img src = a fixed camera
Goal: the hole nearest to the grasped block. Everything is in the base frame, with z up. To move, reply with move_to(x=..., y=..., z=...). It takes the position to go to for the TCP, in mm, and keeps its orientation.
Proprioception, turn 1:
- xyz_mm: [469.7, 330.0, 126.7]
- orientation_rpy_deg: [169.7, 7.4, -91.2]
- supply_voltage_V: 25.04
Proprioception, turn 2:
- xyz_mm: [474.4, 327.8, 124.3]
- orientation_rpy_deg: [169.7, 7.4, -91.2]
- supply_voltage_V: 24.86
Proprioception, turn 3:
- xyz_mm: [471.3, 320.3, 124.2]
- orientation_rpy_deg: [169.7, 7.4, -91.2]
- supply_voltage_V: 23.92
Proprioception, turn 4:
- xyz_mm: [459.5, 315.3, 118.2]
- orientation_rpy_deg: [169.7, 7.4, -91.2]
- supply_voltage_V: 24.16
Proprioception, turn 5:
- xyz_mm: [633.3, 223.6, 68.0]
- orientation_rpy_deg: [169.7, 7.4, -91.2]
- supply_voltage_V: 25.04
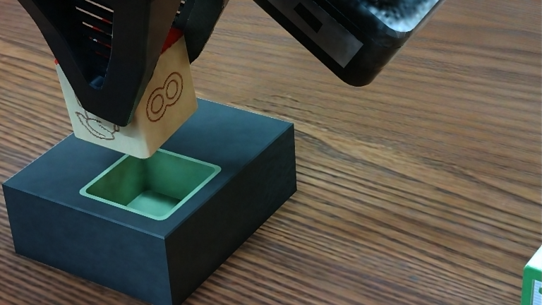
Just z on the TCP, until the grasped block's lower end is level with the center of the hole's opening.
move_to(x=633.3, y=223.6, z=46.2)
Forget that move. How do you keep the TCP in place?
move_to(x=633.3, y=223.6, z=68.0)
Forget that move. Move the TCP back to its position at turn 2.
move_to(x=474.4, y=327.8, z=124.3)
